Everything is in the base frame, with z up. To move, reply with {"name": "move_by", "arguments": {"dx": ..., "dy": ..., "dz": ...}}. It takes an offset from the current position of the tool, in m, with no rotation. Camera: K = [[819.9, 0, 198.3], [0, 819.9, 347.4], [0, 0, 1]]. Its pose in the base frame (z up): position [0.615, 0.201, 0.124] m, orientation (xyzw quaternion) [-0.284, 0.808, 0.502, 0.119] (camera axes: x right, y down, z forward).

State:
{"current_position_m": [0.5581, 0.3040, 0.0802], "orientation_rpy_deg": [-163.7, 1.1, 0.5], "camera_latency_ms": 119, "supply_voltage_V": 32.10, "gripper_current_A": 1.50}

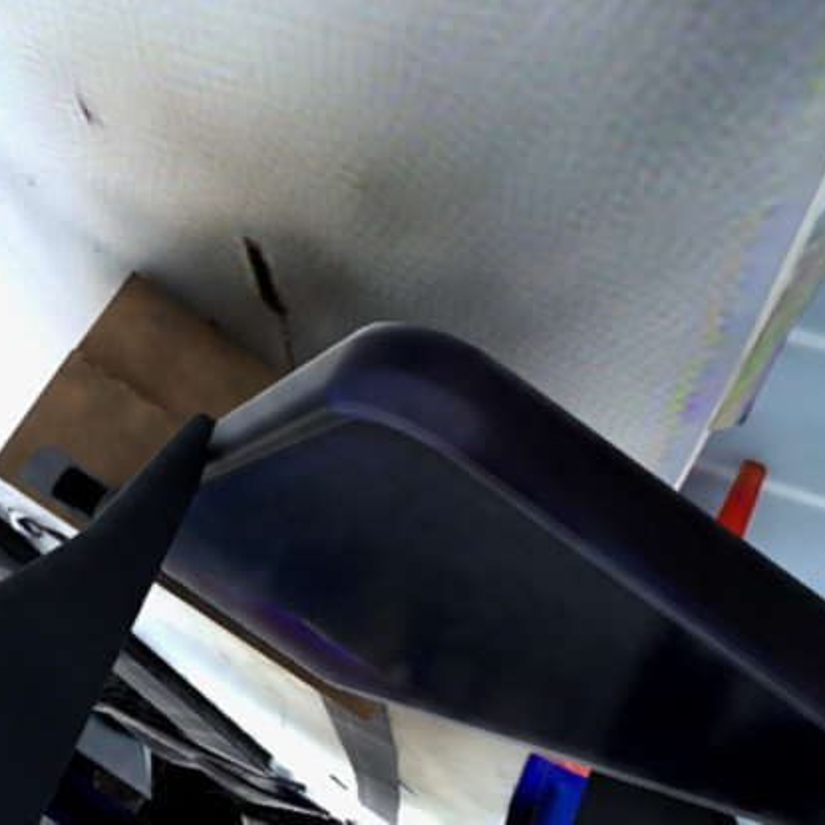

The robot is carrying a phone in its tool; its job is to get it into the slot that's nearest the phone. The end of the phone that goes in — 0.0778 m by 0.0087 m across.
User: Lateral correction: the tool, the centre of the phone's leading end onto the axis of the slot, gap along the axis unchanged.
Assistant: {"name": "move_by", "arguments": {"dx": 0.0112, "dy": -0.0001, "dz": -0.0003}}
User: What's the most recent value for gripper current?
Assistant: 1.50 A
